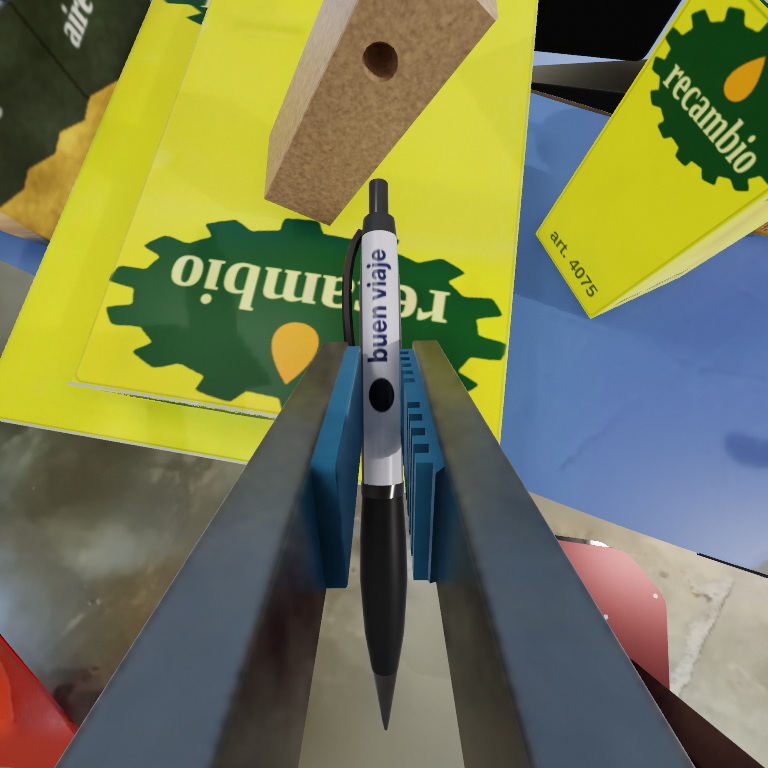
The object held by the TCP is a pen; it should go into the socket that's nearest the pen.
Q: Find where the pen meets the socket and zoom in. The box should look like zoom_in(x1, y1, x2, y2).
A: zoom_in(240, 0, 580, 340)
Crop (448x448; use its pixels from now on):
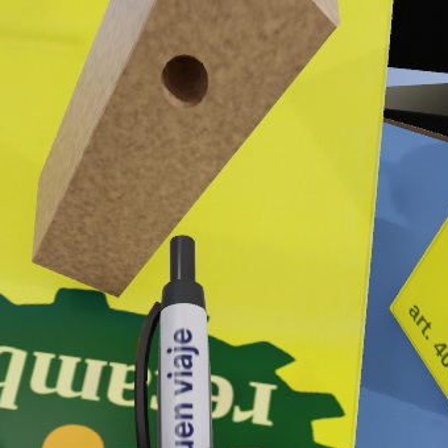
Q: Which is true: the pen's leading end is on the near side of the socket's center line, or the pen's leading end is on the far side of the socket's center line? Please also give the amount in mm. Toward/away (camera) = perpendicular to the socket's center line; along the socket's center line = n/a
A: far side, 8.8 mm
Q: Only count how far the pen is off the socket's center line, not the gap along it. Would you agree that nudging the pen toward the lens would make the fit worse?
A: No
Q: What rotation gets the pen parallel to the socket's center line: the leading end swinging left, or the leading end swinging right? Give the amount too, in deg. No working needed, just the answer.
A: right, 1°
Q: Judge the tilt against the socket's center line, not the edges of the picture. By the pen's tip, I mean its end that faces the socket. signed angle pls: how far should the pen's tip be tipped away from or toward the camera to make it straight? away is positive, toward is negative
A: +8°
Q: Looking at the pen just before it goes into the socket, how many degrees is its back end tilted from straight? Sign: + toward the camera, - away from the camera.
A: -8°
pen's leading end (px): [182, 243]
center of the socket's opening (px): [184, 83]
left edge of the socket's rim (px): [160, 82]
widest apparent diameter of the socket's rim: 54 px
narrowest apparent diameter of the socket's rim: 47 px
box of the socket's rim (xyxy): [160, 55, 208, 108]
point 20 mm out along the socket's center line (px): [184, 166]
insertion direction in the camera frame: [0.00, -0.98, 0.22]
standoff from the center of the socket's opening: 28.8 mm
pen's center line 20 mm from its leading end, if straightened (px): [182, 332]
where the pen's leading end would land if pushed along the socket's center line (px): [182, 129]
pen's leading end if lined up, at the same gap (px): [184, 205]
